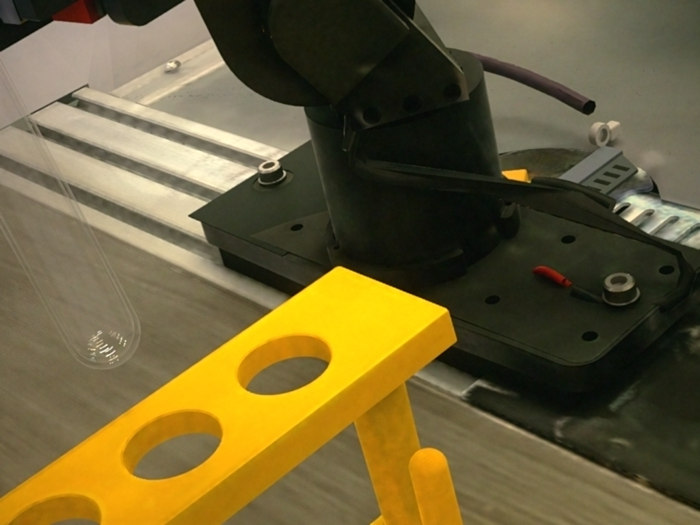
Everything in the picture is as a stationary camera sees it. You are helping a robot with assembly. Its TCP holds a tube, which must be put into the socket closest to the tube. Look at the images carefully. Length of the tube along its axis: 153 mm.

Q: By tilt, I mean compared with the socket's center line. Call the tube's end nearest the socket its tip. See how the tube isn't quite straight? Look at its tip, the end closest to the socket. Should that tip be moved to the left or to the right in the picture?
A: Left
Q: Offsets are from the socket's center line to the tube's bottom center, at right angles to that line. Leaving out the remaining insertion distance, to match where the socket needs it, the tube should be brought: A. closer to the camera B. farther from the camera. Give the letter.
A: B
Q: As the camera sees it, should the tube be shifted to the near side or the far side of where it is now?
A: the far side
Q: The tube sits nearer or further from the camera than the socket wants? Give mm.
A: Nearer, 1 mm.
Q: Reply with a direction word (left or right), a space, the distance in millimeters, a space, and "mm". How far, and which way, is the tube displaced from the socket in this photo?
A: left 4 mm
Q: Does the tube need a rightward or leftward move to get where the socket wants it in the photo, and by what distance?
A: Rightward, 4 mm
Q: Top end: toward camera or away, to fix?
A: toward
